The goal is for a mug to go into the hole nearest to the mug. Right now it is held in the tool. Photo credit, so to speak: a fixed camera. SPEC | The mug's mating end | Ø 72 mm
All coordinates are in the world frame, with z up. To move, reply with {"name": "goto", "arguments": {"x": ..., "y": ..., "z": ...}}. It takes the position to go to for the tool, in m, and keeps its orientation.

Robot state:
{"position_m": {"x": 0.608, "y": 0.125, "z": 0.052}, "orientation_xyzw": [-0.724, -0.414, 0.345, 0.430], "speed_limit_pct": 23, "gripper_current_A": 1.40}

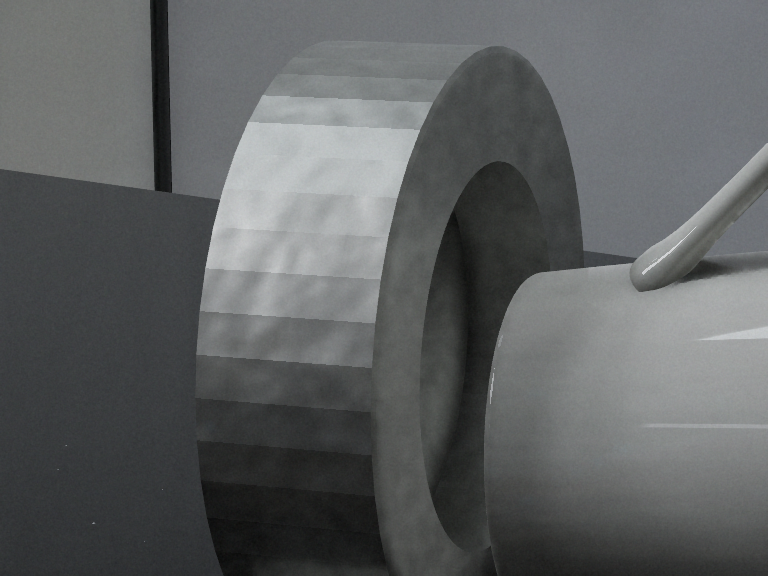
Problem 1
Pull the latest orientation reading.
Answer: [-0.724, -0.414, 0.345, 0.430]
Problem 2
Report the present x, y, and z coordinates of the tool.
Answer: {"x": 0.608, "y": 0.125, "z": 0.052}
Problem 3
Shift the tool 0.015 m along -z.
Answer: {"name": "goto", "arguments": {"x": 0.608, "y": 0.125, "z": 0.037}}
